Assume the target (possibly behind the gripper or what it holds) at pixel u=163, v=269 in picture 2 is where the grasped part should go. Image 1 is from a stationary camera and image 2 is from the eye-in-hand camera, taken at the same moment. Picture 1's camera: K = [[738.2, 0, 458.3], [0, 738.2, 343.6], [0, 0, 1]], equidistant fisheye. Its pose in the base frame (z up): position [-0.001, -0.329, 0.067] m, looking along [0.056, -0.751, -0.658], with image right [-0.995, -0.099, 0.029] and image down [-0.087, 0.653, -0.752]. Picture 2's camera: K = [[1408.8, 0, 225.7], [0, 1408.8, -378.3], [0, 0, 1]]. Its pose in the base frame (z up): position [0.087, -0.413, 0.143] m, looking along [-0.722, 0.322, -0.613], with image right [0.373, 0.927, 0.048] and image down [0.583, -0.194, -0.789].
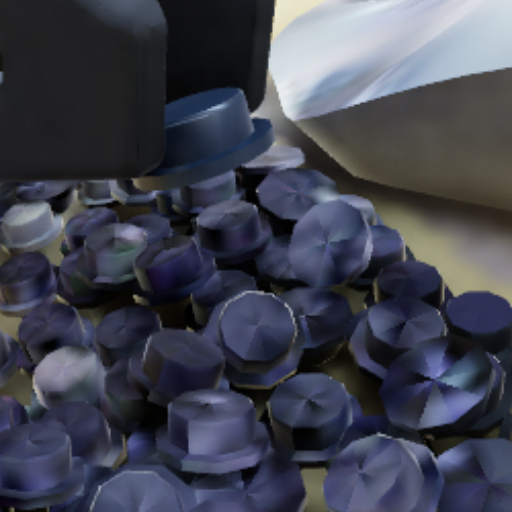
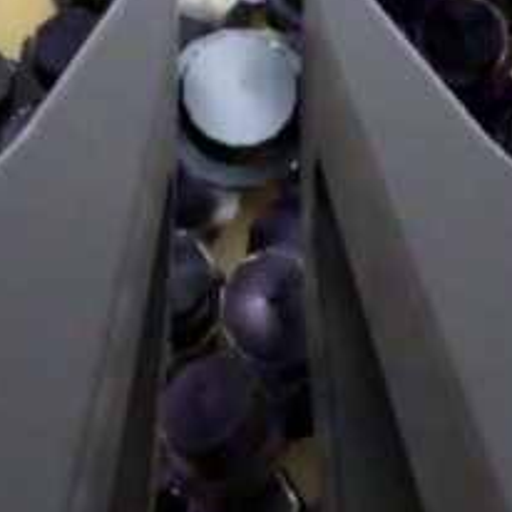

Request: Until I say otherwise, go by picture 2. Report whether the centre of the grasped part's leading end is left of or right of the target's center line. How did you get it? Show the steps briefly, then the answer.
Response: Lower end at (237, 111), target at (163, 269)
Gap along the axis ≈ 32.7 mm
Pushed straight on, it lands at (219, 304)
Its miss has a component of 58.2 px right
Scale that way ≈ 10.16 px/mm
Offset = 58.2 / 10.16 = 5.7 mm
Answer: right
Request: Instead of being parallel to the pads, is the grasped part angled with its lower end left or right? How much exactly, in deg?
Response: left, 1°
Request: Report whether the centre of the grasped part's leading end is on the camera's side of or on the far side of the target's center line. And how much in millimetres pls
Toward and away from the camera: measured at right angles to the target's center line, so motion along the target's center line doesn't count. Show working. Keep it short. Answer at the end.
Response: Picture 2: lower end at (237, 111), target at (163, 269)
Picture 1: lower end at (204, 158), target at (307, 398)
Let g be the gap along the axis, d the offset away from picture 2's camera, and s the offset to the right in picture 2
s ≈ 5.7 mm
In picture 2 it looks 12.2 mm out along the axis: 0.46 g + 0.89 d - 0.04 s = 12.2
In picture 1 it looks 21.9 mm out along the axis: 0.71 g - 0.5 d - 0.5 s = 21.9
Solving: g = 32.8 mm, d = -3.0 mm
Answer: camera's side, 3.0 mm
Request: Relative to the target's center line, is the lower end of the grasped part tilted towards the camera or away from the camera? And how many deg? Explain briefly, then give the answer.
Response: Lower end at (237, 111)
10 mm back along its center line: (242, 64)
If it were straight, that would be at (244, 38)
The difference has a component of 24.0 px towards the camera
At about 10.88 px/mm, that's 24.0 / 10.88 = 2.2 mm
Its top leans asin(2.2 / 10) = 13° that way, so its lower end points away from the camera
Answer: away, 13°
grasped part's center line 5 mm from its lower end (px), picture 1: (188, 105)
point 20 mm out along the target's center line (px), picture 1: (287, 256)
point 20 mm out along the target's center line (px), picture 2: (168, 157)
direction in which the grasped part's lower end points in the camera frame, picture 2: [-0.03, 0.63, 0.77]
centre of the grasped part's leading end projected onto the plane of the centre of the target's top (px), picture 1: (256, 418)
